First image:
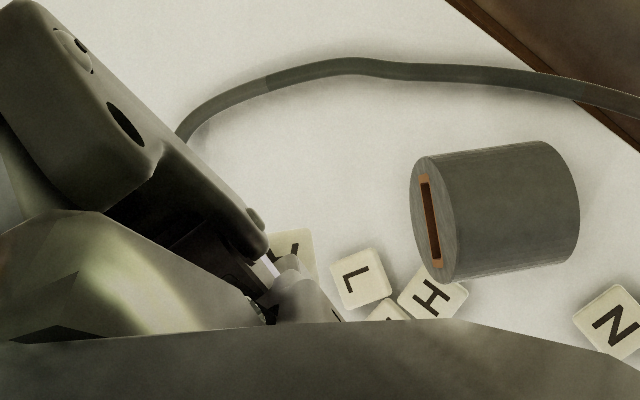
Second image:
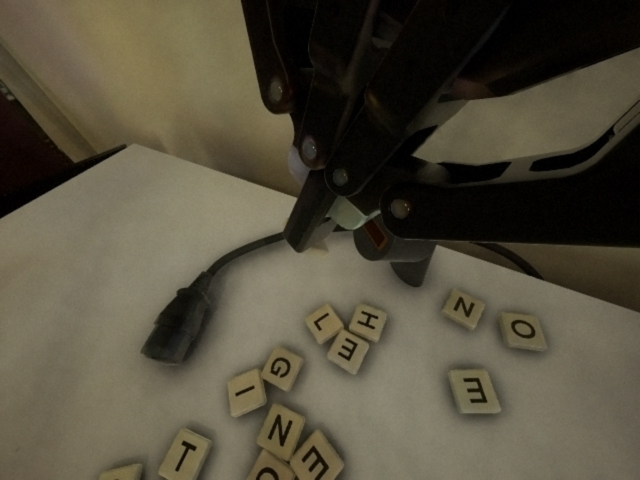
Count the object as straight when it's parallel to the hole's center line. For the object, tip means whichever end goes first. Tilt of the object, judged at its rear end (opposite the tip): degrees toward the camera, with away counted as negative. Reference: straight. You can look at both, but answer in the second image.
9°

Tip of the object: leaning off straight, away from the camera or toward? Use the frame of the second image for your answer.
Away

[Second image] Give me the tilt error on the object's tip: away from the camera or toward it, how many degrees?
Away from the camera, 9°

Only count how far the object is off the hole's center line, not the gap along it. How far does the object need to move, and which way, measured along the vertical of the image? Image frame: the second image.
9.0 mm toward the top

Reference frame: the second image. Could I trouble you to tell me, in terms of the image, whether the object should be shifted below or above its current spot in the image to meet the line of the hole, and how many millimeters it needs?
Above, 9.0 mm

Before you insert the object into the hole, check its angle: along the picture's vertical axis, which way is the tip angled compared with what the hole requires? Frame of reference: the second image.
Down
